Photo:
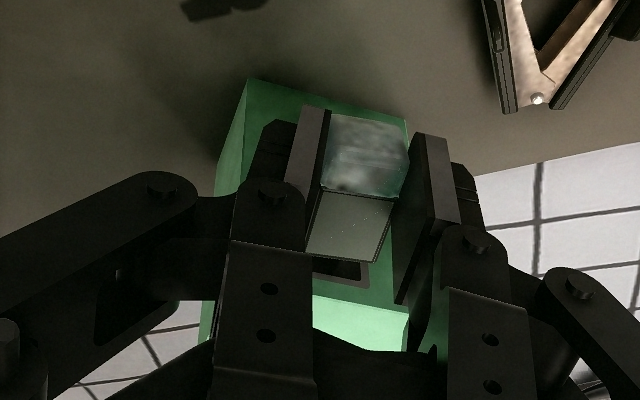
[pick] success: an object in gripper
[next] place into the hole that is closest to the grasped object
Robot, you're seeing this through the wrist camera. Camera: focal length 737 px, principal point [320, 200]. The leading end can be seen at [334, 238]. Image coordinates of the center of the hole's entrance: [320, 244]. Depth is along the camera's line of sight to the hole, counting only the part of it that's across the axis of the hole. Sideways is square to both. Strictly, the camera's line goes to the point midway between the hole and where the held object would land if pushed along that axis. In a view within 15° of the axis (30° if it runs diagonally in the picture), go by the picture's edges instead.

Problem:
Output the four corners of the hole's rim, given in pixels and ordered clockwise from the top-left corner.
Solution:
[280, 207], [357, 225], [361, 281], [279, 264]
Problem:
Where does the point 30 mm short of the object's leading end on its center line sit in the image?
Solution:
[366, 142]
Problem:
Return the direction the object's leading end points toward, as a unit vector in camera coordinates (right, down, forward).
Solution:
[-0.23, 0.76, 0.61]
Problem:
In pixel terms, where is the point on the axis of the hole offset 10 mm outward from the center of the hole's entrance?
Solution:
[333, 219]
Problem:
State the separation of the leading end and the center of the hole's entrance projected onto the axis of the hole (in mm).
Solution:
6.0 mm
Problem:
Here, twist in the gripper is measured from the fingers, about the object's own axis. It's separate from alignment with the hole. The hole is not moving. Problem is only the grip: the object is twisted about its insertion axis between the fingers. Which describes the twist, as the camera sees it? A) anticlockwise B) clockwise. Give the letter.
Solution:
A
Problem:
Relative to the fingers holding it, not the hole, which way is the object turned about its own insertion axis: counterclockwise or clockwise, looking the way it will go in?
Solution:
Counterclockwise
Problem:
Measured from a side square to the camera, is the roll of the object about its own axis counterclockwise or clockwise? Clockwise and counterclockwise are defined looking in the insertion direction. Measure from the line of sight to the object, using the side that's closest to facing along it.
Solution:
Counterclockwise
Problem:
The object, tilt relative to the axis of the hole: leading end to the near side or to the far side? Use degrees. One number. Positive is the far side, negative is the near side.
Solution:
-4
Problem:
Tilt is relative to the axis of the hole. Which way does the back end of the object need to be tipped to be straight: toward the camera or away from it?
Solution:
The back end needs to be tipped toward the camera.
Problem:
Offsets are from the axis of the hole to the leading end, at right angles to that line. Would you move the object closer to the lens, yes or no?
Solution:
No
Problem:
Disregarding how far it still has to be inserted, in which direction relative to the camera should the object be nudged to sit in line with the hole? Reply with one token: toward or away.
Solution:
away
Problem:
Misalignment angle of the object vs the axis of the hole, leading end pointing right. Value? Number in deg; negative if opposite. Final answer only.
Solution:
+9
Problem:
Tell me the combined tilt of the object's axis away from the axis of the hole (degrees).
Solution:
9 deg
